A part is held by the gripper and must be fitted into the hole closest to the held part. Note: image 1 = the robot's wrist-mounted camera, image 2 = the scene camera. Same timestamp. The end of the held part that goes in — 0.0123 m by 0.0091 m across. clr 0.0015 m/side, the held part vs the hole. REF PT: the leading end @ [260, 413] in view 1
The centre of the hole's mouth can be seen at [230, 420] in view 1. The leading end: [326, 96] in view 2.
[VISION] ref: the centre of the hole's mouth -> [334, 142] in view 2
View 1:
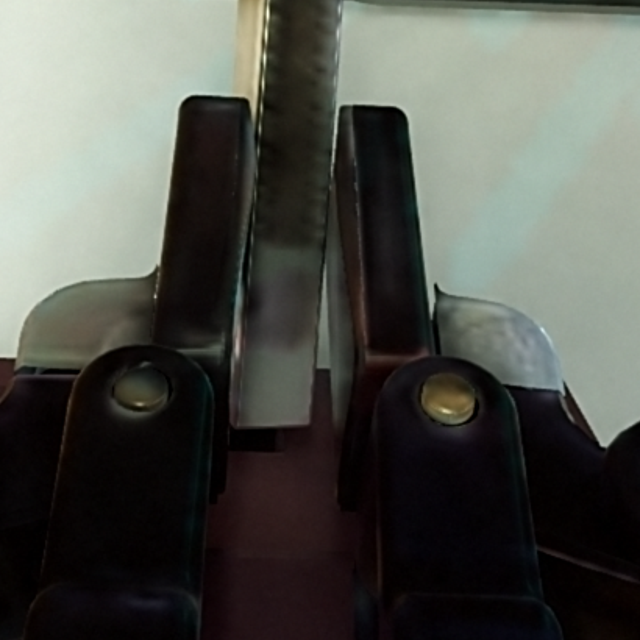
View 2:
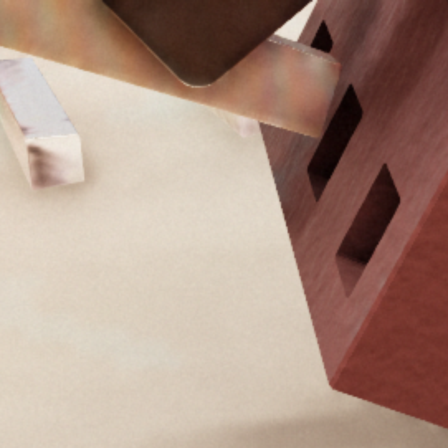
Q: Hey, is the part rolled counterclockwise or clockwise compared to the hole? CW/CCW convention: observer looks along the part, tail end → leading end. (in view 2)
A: counterclockwise
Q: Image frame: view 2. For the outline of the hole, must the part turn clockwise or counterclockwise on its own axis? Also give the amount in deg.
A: 11° clockwise
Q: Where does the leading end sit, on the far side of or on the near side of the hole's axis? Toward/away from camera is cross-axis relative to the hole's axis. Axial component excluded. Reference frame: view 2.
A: far side
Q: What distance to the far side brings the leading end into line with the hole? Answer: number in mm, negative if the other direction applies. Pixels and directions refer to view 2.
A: -1.5
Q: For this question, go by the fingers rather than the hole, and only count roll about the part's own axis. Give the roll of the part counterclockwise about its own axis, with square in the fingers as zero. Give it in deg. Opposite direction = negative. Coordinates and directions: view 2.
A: 14
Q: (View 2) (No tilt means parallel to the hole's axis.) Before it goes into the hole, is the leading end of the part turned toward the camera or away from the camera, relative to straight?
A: toward
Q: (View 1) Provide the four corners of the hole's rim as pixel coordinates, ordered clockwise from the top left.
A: [178, 391], [277, 394], [286, 452], [178, 449]
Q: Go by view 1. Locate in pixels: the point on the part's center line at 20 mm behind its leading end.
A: [272, 239]
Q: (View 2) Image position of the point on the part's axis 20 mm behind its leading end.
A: [196, 55]
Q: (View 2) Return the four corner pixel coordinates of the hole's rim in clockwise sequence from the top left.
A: [350, 81], [364, 112], [316, 204], [306, 169]
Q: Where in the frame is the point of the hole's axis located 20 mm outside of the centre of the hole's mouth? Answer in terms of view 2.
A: [209, 91]
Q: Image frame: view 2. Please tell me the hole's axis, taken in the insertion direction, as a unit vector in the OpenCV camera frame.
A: [0.89, 0.32, 0.32]
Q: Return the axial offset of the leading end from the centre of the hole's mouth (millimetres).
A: 3.3
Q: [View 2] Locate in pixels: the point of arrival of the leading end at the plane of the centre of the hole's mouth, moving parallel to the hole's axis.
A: [345, 104]
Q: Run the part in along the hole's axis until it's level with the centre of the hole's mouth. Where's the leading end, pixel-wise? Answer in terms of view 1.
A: [258, 441]
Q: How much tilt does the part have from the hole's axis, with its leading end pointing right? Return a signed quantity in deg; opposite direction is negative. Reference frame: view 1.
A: 0
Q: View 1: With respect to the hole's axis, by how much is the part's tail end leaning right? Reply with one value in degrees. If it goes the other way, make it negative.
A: 0
